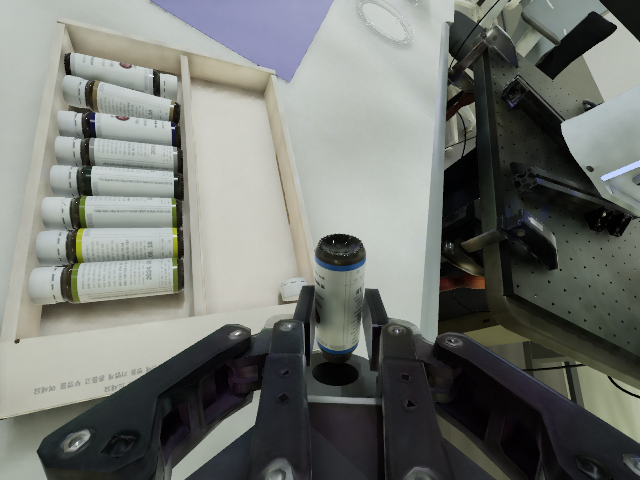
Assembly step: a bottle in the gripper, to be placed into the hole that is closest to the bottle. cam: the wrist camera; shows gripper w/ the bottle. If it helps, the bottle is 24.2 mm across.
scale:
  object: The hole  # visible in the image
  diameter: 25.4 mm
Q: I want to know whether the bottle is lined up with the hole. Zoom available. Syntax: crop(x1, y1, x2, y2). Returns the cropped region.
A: crop(220, 190, 430, 400)
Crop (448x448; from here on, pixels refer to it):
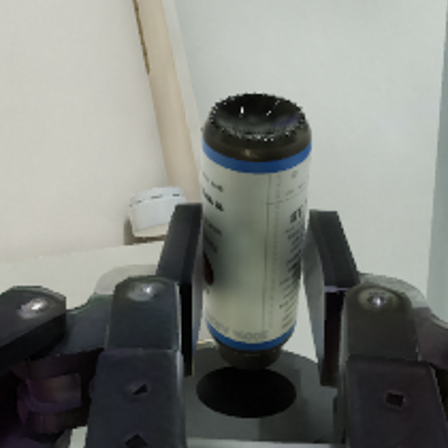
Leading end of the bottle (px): [249, 341]
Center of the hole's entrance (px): [246, 389]
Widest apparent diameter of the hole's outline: 100 px
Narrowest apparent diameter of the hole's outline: 52 px
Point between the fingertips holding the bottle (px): [251, 243]
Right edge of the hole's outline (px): [296, 392]
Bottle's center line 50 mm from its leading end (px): [254, 190]
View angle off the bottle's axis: 40.4 degrees
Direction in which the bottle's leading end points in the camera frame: [0.00, 0.87, 0.49]
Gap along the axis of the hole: 8.4 mm
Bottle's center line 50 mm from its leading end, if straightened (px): [252, 156]
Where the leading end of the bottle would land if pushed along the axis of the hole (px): [248, 371]
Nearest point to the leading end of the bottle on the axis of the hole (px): [246, 357]

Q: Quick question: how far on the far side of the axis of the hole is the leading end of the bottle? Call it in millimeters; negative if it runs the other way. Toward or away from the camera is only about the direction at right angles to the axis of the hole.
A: 9.4

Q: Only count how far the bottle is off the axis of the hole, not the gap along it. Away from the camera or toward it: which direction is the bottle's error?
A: Away from the camera.

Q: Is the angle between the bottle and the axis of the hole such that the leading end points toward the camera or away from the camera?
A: Away
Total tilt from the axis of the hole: 24.9 degrees
